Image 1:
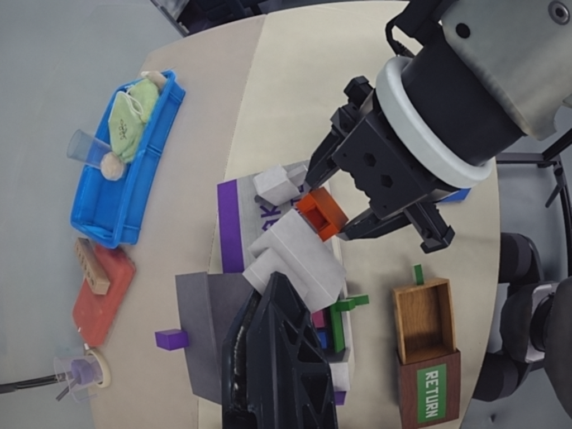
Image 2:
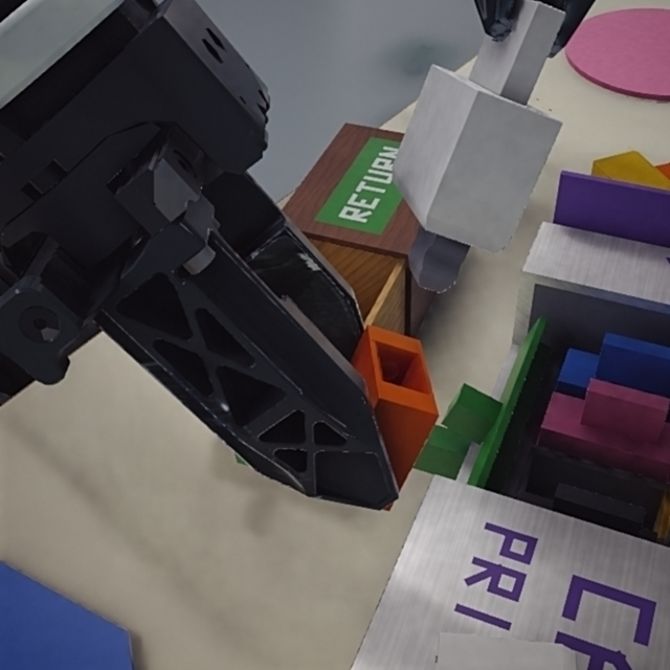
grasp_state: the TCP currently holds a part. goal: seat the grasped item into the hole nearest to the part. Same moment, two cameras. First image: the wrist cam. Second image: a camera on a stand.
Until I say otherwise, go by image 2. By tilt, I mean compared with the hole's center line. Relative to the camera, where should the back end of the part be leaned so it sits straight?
Toward the camera
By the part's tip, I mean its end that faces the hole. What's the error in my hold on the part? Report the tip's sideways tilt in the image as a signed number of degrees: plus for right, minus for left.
3°
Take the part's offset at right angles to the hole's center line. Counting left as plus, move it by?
-3.5 mm
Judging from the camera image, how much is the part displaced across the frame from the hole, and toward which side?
3.5 mm toward the left
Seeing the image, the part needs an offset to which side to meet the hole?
The right
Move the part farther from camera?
Yes
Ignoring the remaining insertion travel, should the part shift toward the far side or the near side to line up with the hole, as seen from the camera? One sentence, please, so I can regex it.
It should shift toward the far side.
